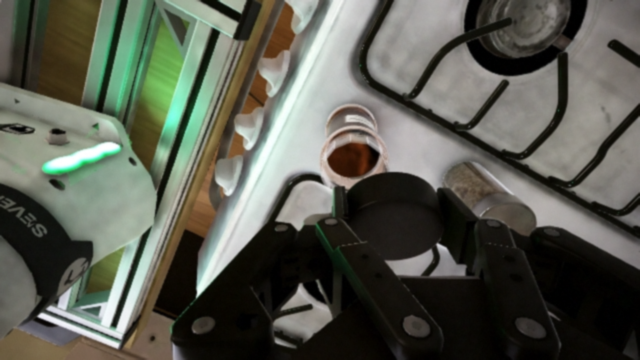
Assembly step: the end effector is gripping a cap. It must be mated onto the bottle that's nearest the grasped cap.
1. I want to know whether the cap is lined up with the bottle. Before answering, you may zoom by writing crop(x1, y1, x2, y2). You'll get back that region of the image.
crop(260, 70, 470, 280)
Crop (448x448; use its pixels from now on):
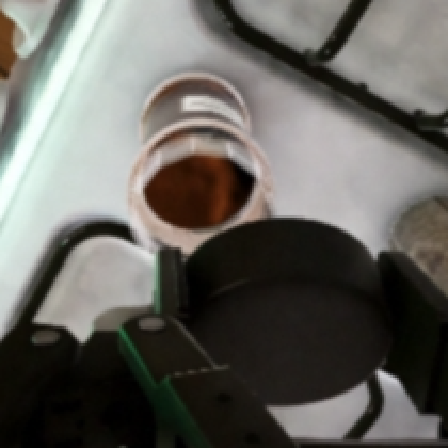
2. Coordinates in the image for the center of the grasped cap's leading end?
(275,290)
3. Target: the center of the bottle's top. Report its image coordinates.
(202,219)
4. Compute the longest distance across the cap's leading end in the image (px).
204
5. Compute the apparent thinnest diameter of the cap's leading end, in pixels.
133
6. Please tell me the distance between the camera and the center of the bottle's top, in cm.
20.7 cm
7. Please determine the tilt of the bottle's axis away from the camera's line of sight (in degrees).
22
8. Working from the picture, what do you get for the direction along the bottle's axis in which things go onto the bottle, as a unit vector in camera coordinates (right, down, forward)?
[0.07, -0.39, 0.92]
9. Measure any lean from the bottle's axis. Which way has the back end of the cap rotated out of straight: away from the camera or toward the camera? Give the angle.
Away from the camera, 20°
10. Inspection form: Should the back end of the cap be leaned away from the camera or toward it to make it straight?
The back end should be leaned 20° toward the camera.
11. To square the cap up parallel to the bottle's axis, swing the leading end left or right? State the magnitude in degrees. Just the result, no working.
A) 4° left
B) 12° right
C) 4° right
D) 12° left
A
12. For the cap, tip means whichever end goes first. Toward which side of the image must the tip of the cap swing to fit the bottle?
Left
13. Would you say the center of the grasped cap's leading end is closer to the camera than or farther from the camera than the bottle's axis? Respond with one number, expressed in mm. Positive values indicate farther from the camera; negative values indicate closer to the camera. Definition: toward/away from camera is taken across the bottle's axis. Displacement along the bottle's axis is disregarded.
+8
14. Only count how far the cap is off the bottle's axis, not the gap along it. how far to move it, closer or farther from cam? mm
closer, 8 mm
